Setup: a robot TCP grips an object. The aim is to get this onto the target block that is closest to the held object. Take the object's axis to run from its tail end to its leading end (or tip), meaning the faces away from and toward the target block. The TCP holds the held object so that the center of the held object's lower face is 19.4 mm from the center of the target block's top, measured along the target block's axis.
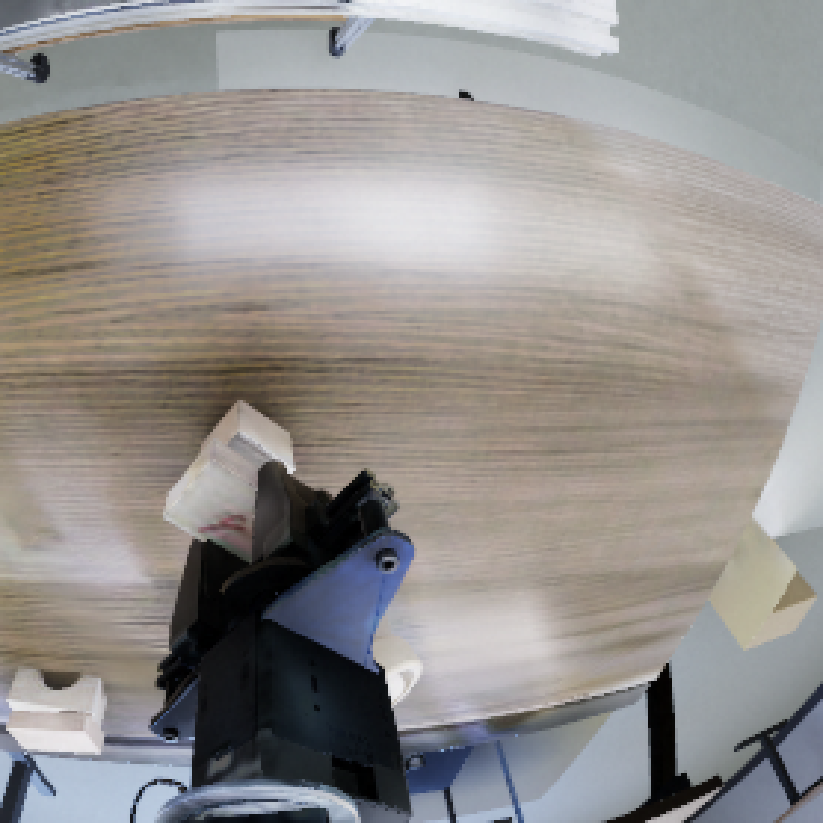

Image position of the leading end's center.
(257, 508)
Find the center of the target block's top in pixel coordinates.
(245, 475)
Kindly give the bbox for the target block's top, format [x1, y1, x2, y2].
[194, 430, 296, 516]
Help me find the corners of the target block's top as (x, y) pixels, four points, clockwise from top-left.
(237, 430), (296, 469), (252, 516), (194, 481)
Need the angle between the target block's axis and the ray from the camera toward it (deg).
33
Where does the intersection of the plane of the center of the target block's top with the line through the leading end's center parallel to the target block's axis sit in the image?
(257, 479)
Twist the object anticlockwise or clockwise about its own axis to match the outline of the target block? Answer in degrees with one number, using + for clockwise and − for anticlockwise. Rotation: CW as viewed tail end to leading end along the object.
-1
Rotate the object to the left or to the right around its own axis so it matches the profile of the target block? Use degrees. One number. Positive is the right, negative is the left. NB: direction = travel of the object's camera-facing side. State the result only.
-1
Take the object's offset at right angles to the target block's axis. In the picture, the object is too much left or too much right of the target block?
Too much right
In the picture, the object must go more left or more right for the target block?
More left
